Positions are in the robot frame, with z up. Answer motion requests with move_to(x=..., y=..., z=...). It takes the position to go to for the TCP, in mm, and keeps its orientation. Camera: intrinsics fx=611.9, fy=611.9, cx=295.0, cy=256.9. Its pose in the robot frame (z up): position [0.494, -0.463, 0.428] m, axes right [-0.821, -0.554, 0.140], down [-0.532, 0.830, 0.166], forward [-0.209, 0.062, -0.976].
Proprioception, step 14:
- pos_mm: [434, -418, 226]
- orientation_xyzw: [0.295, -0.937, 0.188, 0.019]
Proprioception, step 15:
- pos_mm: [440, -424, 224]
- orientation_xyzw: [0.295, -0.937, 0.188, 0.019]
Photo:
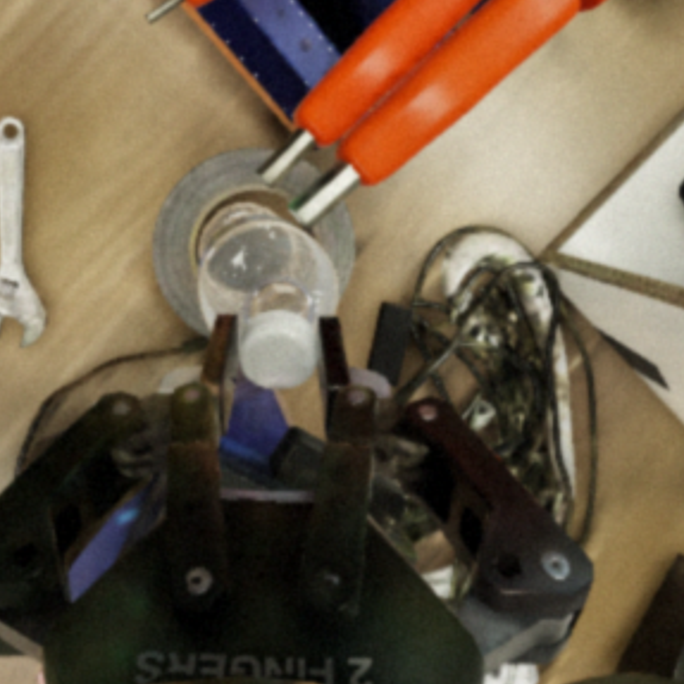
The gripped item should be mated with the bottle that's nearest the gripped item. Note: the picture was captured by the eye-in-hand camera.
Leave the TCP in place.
move_to(x=440, y=-424, z=224)
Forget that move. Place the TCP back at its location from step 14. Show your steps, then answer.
Now at [440, -424, 224]
Move by [-6, 6, 2]
x: 440 - 6 = 434
y: -424 + 6 = -418
z: 224 + 2 = 226
Answer: move_to(x=434, y=-418, z=226)
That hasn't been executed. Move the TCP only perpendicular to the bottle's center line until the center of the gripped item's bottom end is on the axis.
move_to(x=438, y=-428, z=224)
